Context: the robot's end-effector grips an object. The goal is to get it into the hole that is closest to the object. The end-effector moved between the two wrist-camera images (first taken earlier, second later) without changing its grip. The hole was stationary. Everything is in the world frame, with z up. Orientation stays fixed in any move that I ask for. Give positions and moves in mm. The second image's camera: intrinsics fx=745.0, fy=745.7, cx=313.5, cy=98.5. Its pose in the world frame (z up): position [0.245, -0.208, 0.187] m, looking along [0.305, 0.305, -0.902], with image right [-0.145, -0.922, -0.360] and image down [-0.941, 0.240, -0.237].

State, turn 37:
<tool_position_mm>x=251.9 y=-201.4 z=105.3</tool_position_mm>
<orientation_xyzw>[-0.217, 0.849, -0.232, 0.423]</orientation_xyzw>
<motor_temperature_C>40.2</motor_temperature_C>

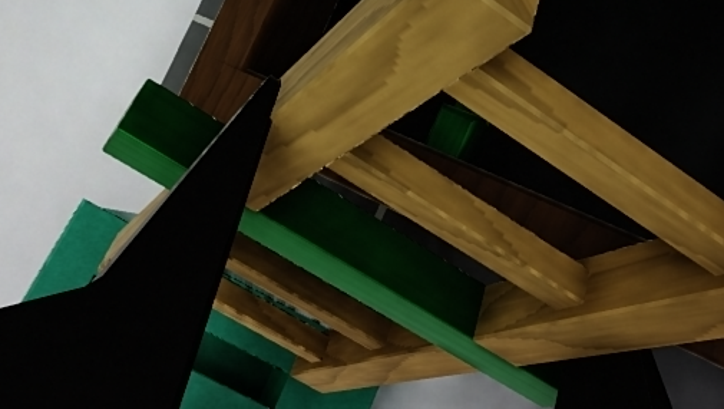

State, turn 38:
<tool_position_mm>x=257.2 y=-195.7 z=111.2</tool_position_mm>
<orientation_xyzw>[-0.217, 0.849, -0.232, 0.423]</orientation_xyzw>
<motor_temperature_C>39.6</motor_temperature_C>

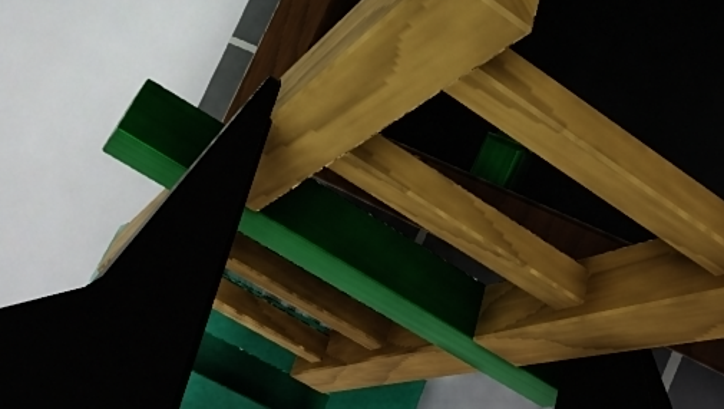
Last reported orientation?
[-0.217, 0.849, -0.232, 0.423]
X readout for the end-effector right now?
257.2
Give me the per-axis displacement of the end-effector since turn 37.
x=5.3 y=5.7 z=5.9
